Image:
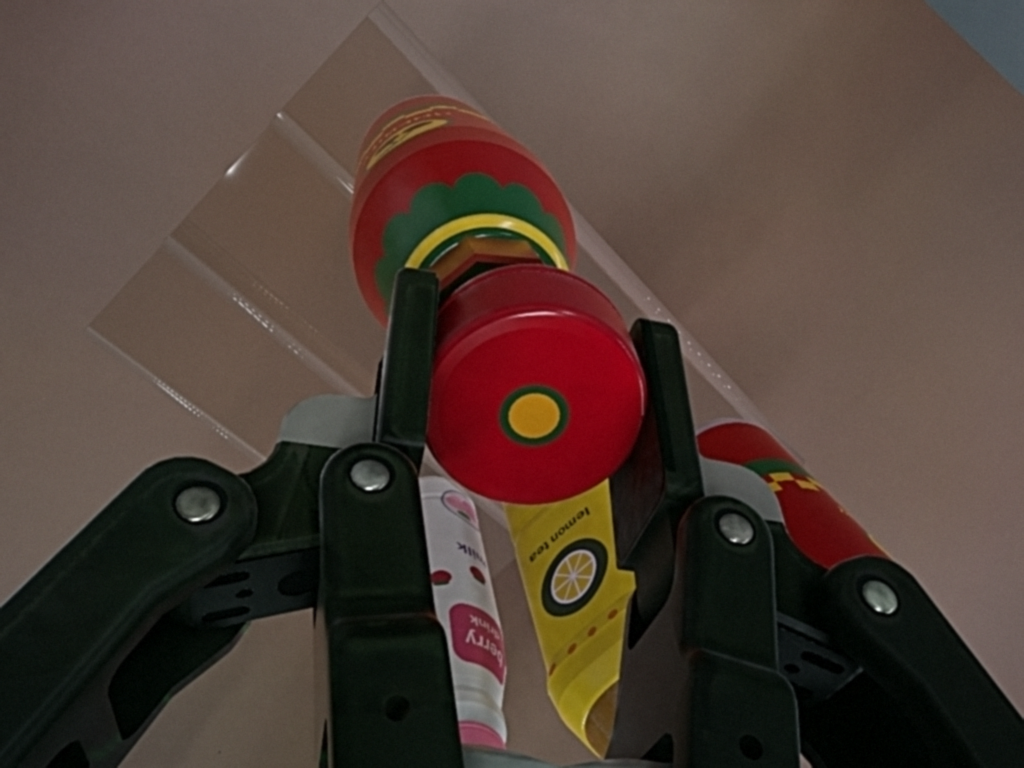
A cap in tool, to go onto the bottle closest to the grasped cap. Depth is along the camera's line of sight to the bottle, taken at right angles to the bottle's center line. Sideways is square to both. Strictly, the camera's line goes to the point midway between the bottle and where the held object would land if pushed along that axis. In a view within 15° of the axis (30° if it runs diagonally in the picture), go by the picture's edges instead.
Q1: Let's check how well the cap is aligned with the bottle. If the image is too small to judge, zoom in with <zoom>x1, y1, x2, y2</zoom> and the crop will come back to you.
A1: <zoom>320, 190, 660, 530</zoom>
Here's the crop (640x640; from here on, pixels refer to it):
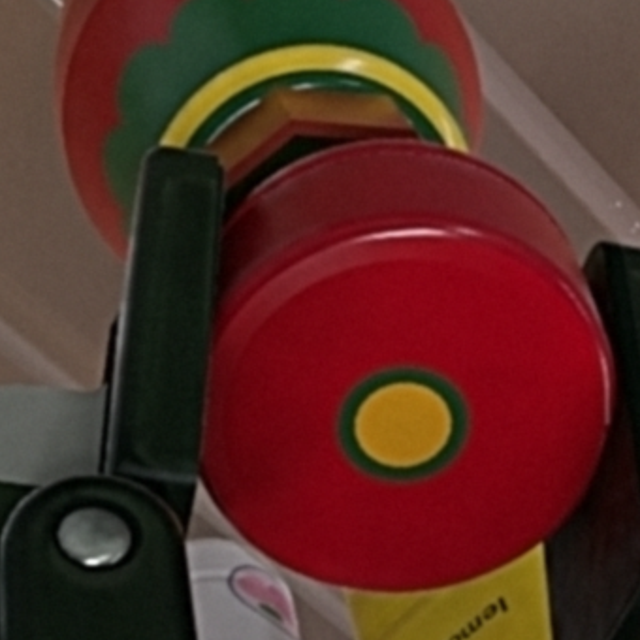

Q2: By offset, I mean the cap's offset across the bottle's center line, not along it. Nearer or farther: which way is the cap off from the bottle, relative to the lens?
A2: Farther

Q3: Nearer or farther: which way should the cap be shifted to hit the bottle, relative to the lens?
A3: Nearer

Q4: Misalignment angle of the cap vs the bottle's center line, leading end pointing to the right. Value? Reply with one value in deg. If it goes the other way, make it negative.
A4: 7

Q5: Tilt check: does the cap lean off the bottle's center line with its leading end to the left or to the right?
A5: Right

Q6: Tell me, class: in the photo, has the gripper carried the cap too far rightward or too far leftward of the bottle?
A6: It has carried it too far rightward.

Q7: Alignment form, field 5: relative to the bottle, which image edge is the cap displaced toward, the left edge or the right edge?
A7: Right edge

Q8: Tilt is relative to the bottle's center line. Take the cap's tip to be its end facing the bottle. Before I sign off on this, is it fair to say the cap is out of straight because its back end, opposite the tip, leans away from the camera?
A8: Yes

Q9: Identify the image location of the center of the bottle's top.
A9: [335, 266]

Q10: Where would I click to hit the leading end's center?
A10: [387, 321]

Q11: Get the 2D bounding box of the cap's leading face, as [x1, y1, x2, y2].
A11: [190, 134, 582, 488]

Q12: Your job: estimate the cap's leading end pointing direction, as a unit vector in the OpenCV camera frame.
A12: [-0.05, -0.46, 0.88]

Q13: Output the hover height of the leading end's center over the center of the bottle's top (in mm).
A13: 11.5 mm

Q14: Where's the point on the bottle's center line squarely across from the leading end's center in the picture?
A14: [352, 308]

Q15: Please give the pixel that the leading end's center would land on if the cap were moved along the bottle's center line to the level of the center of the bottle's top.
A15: [367, 278]

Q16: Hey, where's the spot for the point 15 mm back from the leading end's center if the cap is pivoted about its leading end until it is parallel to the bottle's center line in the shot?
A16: [418, 388]
